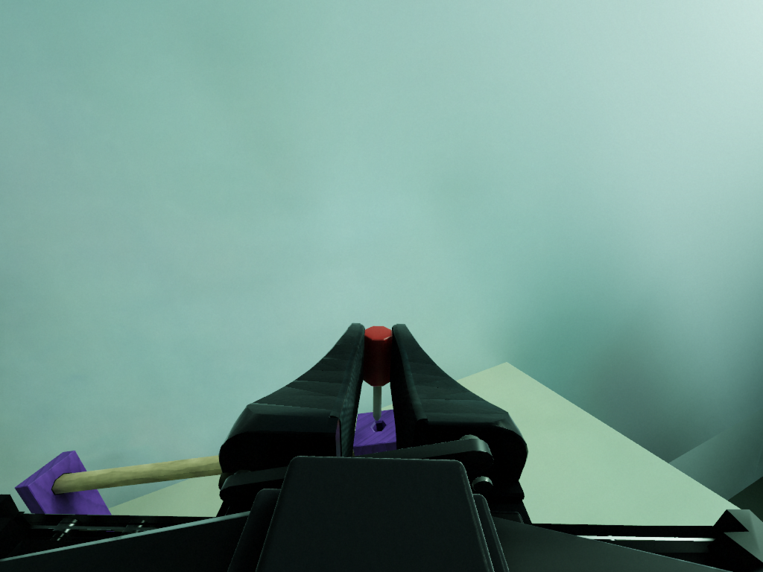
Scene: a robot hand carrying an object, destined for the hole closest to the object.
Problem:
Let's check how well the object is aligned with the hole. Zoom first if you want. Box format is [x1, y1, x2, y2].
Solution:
[320, 350, 420, 450]
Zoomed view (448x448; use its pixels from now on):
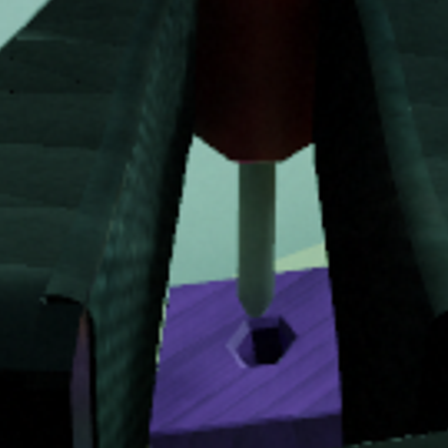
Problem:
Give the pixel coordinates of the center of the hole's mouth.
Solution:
(261, 340)
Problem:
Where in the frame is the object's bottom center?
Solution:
(255, 311)
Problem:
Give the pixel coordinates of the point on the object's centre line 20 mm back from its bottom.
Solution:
(257, 159)
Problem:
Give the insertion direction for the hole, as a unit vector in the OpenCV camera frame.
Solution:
[0.17, 0.95, 0.25]
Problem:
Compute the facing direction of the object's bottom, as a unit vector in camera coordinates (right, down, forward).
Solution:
[-0.02, 0.95, 0.32]
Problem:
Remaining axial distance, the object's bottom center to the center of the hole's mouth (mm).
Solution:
6 mm
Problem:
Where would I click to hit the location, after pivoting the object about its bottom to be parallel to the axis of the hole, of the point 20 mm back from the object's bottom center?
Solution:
(221, 153)
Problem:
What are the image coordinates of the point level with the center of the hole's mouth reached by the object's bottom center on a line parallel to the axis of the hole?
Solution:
(265, 357)
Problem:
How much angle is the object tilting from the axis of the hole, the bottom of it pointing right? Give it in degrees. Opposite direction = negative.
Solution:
-10.0
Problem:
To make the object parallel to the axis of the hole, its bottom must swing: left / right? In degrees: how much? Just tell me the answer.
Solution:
10.0° right
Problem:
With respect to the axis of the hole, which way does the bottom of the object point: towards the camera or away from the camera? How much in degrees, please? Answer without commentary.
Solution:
5.7° away
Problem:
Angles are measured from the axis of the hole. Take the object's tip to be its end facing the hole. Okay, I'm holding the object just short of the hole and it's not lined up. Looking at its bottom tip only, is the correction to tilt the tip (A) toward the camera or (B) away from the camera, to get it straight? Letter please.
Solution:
A
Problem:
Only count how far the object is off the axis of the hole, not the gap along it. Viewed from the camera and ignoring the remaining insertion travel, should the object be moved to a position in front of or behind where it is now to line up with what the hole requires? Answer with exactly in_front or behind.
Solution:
behind
